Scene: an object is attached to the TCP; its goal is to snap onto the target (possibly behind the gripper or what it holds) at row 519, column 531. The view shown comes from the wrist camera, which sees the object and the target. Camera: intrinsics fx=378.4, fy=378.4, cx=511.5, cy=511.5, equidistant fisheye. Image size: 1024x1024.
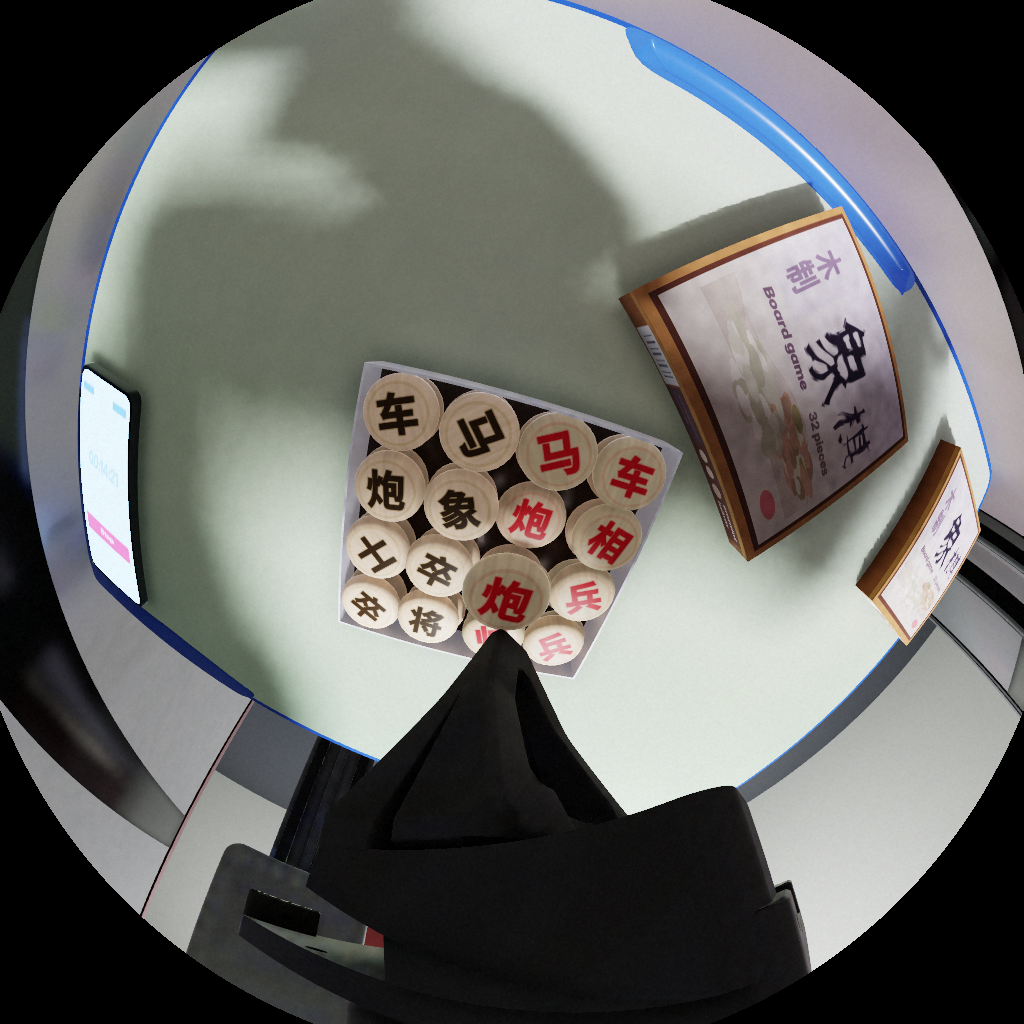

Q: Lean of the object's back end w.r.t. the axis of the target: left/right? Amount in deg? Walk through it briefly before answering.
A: Leading end at [506, 585]
10 mm back along its center line: [505, 604]
If it were straight, that would be at [505, 604]
The difference has a component of 0.1 px right
At about 3.46 px/mm, that's 0.1 / 3.46 = 0.0 mm
Its back end leans asin(0.0 / 10) = 0° that way
Answer: 0 degrees
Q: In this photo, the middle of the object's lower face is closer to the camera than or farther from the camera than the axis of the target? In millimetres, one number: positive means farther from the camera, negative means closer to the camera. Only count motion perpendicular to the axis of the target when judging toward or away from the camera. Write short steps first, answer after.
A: Leading end at [506, 585], target at [531, 519]
Gap along the axis ≈ 29.6 mm
Pushed straight on, it lands at [509, 541]
Its miss has a component of 21.8 px farther from the camera
Scale that way ≈ 2.4 px/mm
Offset = 21.8 / 2.4 = 9.1 mm
Answer: 9.1
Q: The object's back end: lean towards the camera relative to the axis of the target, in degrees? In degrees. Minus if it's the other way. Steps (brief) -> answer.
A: If it were straight, the object would be seen about 34° from end-on
It's seen about 34° from end-on
Its back end leans 34 - 34 = 0°
Answer: 0
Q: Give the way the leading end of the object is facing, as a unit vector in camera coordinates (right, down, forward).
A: [0.02, -0.39, 0.92]
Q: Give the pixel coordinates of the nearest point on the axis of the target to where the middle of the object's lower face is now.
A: [533, 560]
